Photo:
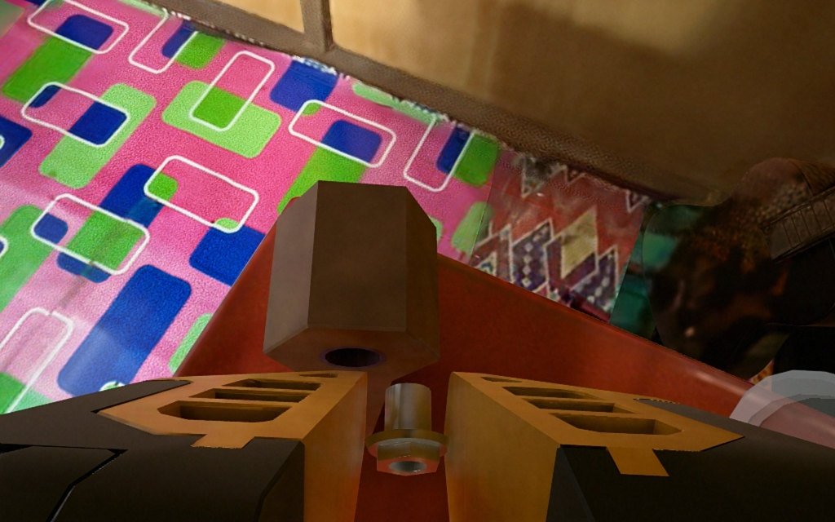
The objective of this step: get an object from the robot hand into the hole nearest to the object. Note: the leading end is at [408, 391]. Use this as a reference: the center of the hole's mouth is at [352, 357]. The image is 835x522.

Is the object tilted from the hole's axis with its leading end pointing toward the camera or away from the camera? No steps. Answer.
Away
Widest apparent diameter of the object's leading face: 45 px
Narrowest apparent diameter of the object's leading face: 17 px
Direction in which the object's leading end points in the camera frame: [0.00, -0.84, 0.55]
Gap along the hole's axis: 6 mm
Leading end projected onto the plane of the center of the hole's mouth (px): [408, 358]
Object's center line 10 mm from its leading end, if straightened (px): [408, 450]
